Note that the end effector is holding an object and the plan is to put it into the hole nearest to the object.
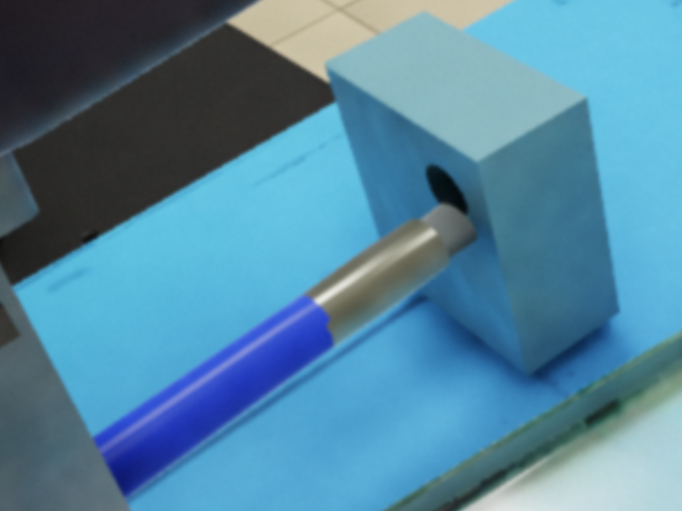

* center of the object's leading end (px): (457, 222)
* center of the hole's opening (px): (447, 193)
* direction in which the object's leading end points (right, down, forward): [0.67, -0.55, 0.49]
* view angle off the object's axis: 62 degrees
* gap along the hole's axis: 1.8 mm
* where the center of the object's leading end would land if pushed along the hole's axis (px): (467, 216)
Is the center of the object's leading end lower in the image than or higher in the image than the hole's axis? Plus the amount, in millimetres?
lower, 4.5 mm
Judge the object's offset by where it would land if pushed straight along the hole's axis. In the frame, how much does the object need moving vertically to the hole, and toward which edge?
4.5 mm, toward the top edge
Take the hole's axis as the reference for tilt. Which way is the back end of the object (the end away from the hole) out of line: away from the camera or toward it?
Toward it
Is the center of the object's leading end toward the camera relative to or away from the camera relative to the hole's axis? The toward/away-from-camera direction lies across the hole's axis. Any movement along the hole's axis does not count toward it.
toward
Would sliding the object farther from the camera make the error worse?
No
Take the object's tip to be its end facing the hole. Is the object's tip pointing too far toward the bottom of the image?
No
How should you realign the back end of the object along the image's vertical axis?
Tilt it up
